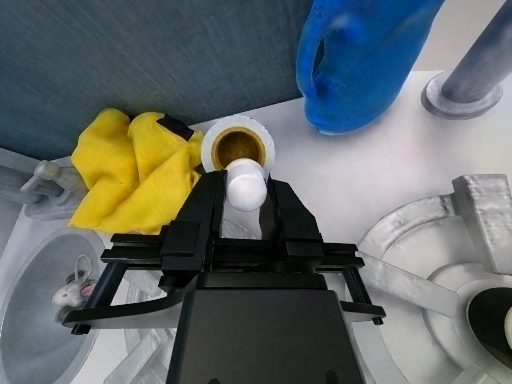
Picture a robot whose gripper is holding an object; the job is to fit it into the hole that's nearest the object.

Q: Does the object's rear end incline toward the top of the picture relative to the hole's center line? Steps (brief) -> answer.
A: Leading end at (244, 179)
20 mm back along its center line: (246, 191)
If it were straight, that would be at (245, 187)
The difference has a component of 4.0 px toward the bottom of the picture
At about 1.94 px/mm, that's 4.0 / 1.94 = 2.1 mm
Its rear end leans asin(2.1 / 20) = 6° that way, so its leading end points toward the top of the picture
=> No
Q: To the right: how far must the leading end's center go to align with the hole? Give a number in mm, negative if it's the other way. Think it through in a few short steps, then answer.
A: Leading end at (244, 179), hole at (238, 155)
Gap along the axis ≈ 1.9 mm
Pushed straight in, it lands at (243, 178)
Its miss has a component of 4.6 px to the right
Scale that way ≈ 1.67 px/mm
Offset = 4.6 / 1.67 = 2.8 mm
=> -2.8
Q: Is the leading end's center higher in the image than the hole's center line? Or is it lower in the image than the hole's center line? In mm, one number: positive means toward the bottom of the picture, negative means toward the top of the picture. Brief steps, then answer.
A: Leading end at (244, 179), hole at (238, 155)
Gap along the axis ≈ 1.9 mm
Pushed straight in, it lands at (243, 178)
Its miss has a component of 23.2 px toward the bottom of the picture
Scale that way ≈ 1.66 px/mm
Offset = 23.2 / 1.66 = 14.0 mm
=> +14.0
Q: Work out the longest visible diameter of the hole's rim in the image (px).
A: 48 px
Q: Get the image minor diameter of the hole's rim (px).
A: 46 px
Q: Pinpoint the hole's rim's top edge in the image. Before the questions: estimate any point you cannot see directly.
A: (238, 130)
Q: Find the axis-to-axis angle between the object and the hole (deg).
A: 6 deg
